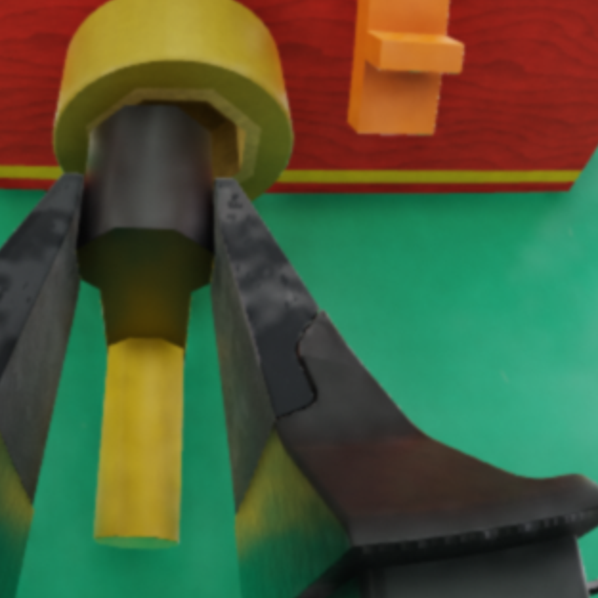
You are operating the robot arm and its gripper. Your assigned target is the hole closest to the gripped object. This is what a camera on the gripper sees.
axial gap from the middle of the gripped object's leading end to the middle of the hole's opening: 2.7 mm
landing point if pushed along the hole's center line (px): (151, 136)
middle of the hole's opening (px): (173, 151)
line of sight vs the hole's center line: 48°
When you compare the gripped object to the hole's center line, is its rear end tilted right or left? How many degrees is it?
left, 1°
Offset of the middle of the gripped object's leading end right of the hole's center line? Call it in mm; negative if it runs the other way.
-4.2
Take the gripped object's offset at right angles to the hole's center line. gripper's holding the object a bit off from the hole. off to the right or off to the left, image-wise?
to the left
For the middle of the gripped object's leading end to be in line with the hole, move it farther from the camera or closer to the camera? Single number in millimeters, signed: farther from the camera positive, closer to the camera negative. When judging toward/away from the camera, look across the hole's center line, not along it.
+4.1
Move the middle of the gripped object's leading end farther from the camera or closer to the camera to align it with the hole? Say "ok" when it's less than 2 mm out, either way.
farther
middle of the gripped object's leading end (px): (151, 147)
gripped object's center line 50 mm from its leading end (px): (138, 400)
